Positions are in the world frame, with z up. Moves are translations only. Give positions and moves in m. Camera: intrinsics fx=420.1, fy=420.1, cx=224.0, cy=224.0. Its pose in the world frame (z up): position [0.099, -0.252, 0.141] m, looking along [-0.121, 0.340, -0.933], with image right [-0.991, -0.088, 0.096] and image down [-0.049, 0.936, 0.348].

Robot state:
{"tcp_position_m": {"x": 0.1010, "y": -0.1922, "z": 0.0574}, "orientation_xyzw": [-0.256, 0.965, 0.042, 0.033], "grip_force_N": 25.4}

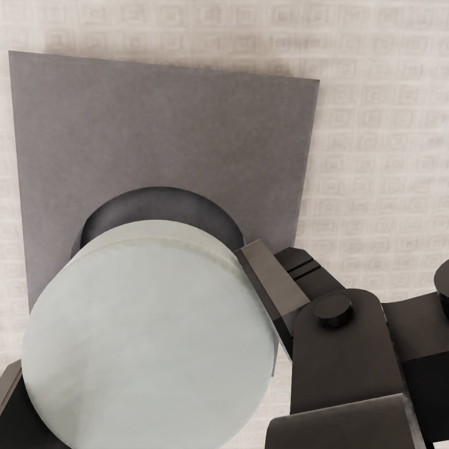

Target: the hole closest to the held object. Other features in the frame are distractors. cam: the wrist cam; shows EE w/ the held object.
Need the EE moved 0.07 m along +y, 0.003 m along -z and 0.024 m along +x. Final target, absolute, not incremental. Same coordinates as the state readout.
{"x": 0.1250, "y": -0.1222, "z": 0.0544}
